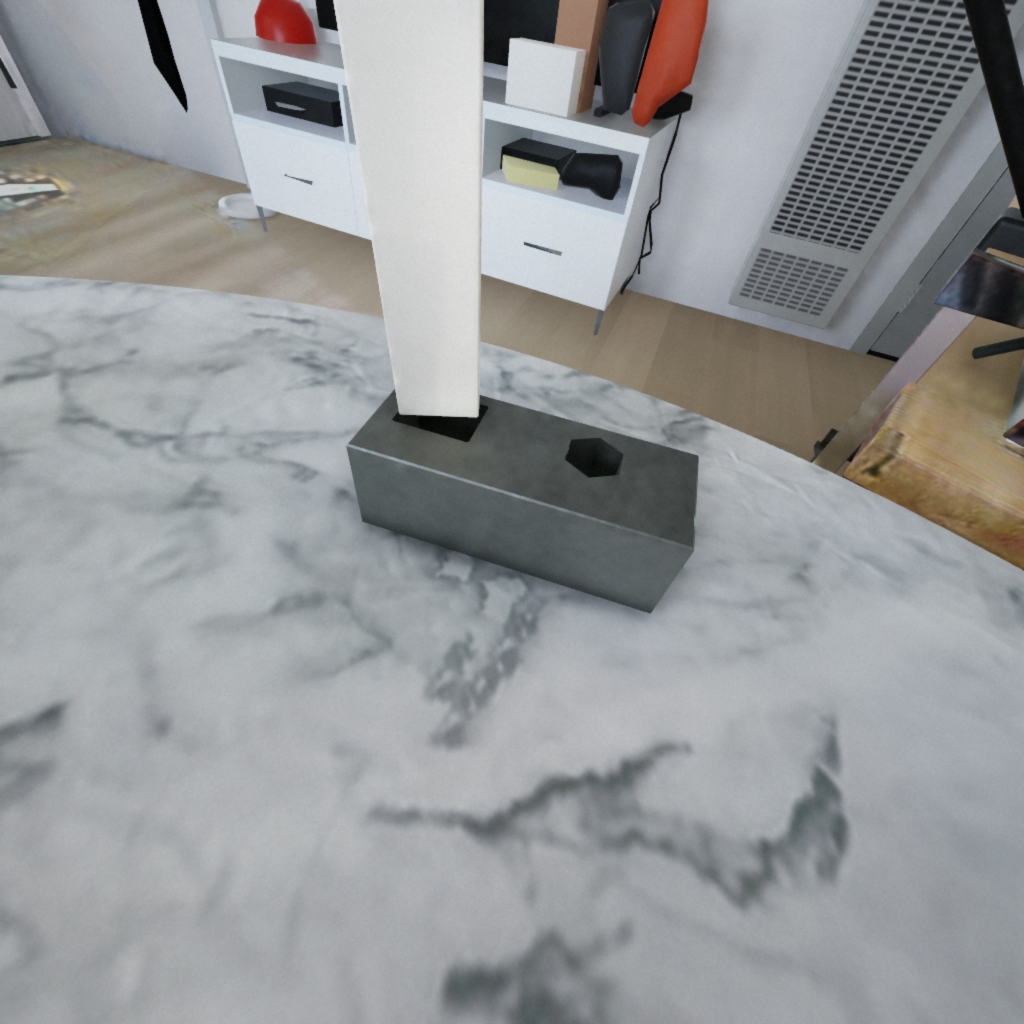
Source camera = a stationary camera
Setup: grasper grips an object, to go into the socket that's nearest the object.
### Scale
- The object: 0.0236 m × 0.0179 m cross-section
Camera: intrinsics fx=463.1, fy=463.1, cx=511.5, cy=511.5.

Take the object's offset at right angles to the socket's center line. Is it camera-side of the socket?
No.

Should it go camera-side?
Yes.

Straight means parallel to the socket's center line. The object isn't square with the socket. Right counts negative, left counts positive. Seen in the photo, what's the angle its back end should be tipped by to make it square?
-3°

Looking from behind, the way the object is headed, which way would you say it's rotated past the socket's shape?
Counterclockwise.

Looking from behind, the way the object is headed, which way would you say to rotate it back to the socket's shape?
Clockwise.

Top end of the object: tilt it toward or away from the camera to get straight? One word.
away
